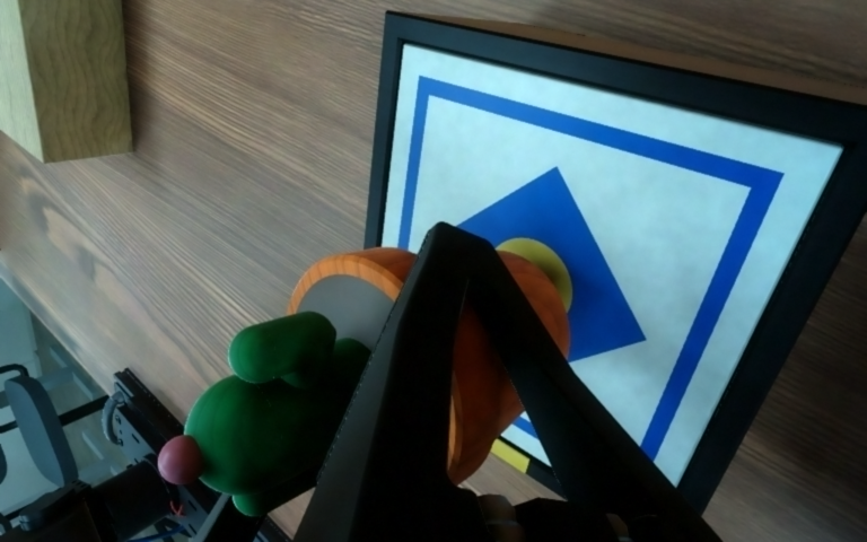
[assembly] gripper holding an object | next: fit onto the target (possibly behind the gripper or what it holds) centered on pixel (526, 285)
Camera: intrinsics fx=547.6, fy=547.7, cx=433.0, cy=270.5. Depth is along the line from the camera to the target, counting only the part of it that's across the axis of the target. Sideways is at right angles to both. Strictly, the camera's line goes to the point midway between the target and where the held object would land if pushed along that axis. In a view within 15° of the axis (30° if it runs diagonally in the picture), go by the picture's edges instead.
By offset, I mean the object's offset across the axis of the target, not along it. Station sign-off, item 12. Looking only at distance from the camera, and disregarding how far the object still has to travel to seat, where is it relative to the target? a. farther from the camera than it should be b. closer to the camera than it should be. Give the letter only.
a
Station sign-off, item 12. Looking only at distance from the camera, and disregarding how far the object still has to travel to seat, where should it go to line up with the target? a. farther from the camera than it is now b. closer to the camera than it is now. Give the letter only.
b
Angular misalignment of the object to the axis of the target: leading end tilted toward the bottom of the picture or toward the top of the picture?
Down
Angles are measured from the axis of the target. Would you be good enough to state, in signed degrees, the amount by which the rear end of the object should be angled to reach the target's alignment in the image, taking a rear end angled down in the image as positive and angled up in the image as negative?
+7°
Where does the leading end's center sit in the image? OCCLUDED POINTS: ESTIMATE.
[503, 323]
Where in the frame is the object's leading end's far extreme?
[457, 353]
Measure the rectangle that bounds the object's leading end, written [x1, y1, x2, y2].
[446, 249, 571, 396]
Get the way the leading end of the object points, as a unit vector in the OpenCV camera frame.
[0.67, -0.17, 0.73]
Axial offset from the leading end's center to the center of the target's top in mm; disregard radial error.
14.4 mm
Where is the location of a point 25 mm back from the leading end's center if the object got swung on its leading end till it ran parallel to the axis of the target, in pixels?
[454, 358]
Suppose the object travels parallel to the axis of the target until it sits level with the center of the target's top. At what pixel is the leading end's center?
[526, 307]
